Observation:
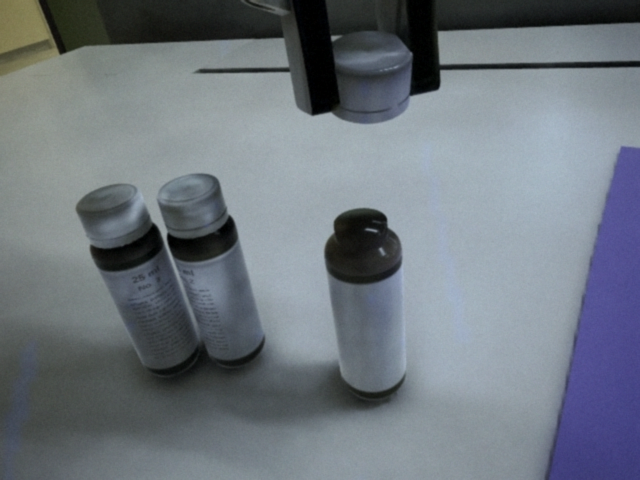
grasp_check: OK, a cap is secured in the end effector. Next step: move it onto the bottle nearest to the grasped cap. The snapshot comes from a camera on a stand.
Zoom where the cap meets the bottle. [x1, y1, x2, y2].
[220, 0, 510, 290]
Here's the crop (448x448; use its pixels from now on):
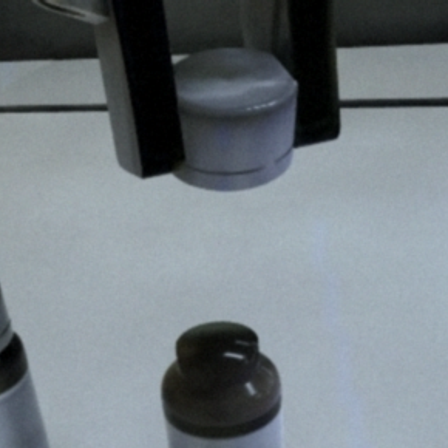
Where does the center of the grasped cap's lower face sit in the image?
[228, 154]
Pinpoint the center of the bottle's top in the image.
[216, 342]
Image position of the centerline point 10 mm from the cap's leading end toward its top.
[228, 98]
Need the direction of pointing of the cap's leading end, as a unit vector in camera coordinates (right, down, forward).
[0.06, 0.66, 0.75]
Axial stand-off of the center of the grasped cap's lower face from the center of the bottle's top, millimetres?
36.1 mm
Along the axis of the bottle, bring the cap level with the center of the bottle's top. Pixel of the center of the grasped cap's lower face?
[239, 338]
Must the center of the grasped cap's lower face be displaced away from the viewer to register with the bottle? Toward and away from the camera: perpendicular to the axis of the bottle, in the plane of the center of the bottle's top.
no
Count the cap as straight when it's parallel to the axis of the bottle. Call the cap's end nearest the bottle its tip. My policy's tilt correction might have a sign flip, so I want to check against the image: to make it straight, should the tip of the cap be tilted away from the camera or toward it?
The tip should be tilted toward the camera.
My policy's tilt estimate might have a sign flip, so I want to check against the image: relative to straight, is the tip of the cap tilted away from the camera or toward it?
The tip is tilted away from the camera.
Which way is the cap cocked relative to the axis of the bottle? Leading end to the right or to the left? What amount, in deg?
left, 3°
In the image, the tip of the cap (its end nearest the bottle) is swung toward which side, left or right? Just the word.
left
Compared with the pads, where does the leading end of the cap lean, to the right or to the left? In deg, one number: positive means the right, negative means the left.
0
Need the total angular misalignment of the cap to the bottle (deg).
15°
